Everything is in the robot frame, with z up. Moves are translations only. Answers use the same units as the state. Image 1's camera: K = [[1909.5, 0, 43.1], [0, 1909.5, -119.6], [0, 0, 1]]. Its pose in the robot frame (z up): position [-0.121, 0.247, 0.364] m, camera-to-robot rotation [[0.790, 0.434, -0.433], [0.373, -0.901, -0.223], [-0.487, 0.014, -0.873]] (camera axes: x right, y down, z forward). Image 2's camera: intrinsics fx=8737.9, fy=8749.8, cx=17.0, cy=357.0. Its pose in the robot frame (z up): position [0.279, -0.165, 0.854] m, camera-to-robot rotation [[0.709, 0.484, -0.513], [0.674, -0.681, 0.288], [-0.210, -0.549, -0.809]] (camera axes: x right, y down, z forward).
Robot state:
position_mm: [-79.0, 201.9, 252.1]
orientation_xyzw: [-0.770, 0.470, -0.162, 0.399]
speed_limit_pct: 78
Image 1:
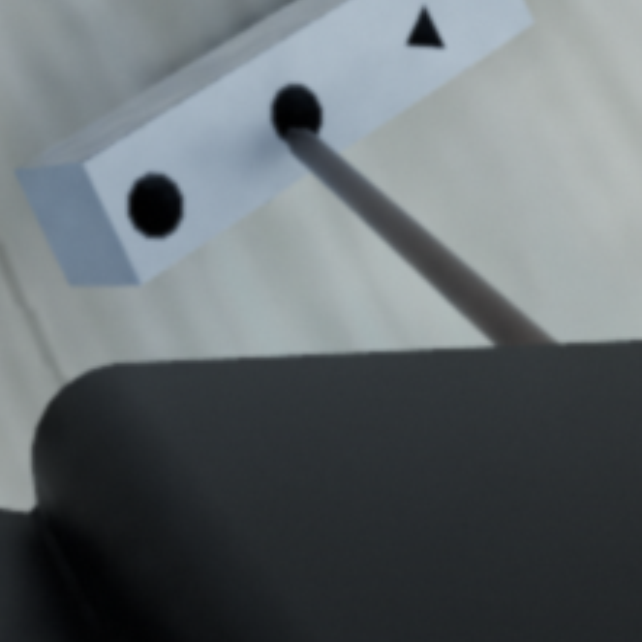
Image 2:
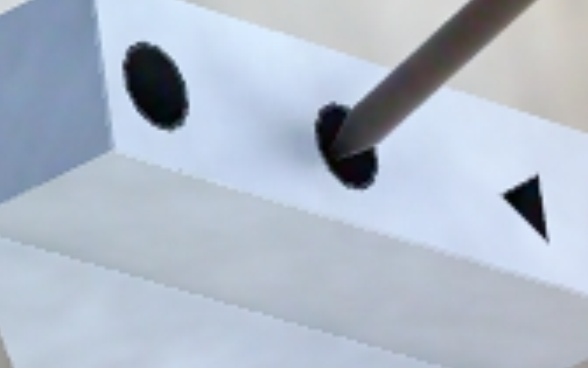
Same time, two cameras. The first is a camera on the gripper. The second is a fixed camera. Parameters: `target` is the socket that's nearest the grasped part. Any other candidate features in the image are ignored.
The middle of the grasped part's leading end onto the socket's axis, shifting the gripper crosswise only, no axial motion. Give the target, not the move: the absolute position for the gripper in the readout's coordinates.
[-79.6, 204.6, 250.2]
